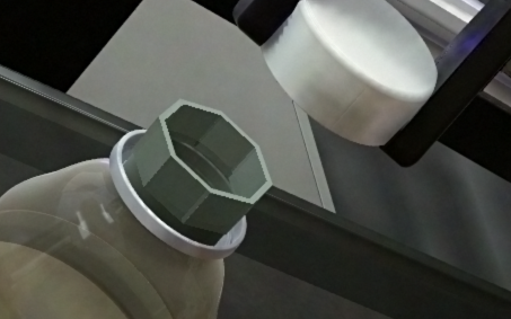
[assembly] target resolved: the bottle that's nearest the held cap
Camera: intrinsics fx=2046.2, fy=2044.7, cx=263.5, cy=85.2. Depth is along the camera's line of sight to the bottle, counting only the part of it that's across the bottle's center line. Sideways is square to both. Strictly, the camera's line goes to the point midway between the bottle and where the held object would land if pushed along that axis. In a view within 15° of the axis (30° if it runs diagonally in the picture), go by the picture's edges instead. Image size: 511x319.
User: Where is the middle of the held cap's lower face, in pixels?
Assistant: (329, 81)

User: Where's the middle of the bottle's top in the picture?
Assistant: (217, 150)

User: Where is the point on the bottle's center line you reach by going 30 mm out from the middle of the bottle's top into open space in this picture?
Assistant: (302, 56)

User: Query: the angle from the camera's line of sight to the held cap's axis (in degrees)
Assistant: 63 degrees

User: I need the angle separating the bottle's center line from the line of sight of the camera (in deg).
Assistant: 59 degrees

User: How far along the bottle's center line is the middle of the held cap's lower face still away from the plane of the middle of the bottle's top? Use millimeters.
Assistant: 35.0 mm

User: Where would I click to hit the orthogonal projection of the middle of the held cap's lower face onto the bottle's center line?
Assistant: (317, 39)

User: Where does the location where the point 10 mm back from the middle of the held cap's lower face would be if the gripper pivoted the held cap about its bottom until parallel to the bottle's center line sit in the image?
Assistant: (360, 47)

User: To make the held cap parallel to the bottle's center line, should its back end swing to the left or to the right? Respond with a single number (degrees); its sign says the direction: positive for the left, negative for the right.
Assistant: -1

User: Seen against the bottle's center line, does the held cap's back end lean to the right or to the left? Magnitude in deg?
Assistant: Left, 1 degree

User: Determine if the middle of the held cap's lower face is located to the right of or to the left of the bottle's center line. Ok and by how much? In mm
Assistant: Right, 7.3 mm

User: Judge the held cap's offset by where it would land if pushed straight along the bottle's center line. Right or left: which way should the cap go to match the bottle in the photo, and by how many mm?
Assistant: Left, 7.3 mm

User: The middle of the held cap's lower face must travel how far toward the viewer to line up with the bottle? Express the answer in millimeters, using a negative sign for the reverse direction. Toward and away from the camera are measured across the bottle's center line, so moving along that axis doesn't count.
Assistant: -9.7

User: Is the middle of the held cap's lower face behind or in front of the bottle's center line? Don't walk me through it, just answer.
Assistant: In front
